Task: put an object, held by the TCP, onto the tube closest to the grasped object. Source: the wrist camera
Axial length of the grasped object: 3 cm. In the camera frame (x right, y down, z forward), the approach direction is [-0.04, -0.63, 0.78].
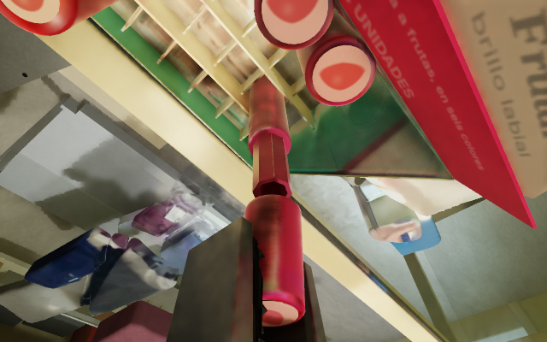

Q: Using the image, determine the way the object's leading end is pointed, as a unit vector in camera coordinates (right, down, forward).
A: [0.03, -0.68, 0.73]
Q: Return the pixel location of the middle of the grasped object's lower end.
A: (273, 212)
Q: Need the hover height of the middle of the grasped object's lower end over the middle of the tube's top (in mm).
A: 8.9
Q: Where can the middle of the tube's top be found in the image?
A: (272, 193)
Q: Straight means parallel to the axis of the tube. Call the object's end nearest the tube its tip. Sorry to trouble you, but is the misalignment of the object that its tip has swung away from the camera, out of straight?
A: No
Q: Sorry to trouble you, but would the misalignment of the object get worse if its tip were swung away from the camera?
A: No
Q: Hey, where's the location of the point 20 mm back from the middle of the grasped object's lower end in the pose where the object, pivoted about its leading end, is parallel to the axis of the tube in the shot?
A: (276, 270)
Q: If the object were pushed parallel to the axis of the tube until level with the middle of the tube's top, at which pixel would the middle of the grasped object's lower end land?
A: (271, 192)
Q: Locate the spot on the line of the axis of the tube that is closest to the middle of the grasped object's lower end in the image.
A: (273, 213)
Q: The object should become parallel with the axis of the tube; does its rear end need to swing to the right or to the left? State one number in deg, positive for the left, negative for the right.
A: -4.6
